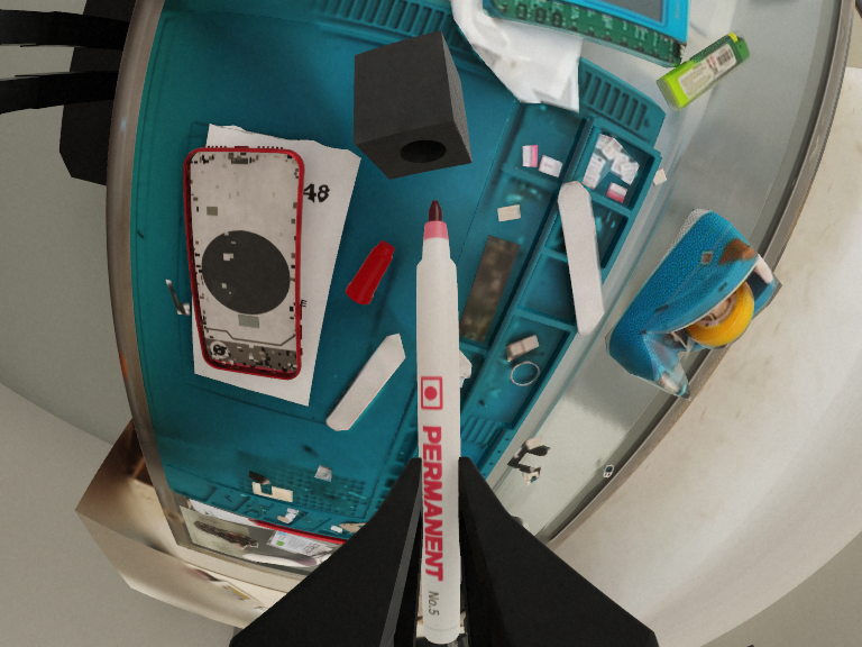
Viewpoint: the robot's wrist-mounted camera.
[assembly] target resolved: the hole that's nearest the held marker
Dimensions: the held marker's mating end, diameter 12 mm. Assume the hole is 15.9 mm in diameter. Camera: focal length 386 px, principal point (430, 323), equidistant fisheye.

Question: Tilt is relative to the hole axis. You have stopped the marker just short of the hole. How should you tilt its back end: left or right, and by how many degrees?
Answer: Right, 4°
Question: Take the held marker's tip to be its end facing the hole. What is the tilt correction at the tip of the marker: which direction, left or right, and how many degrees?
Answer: Left, 4°
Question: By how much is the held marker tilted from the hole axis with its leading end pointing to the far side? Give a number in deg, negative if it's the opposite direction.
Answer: 2
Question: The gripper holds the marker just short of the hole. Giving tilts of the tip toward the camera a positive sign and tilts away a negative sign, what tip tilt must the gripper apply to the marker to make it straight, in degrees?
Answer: +2°
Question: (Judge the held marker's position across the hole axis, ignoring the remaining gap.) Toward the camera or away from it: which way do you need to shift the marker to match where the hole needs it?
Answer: Away
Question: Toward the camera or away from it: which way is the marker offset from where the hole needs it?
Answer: Toward
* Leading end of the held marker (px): (435, 199)
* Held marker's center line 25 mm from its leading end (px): (436, 276)
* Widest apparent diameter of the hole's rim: 47 px
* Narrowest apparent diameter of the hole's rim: 23 px
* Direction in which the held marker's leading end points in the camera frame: [-0.02, -0.99, 0.11]
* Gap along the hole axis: 20 mm
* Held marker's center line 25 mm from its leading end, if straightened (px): (441, 277)
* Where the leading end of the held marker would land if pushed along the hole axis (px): (430, 144)
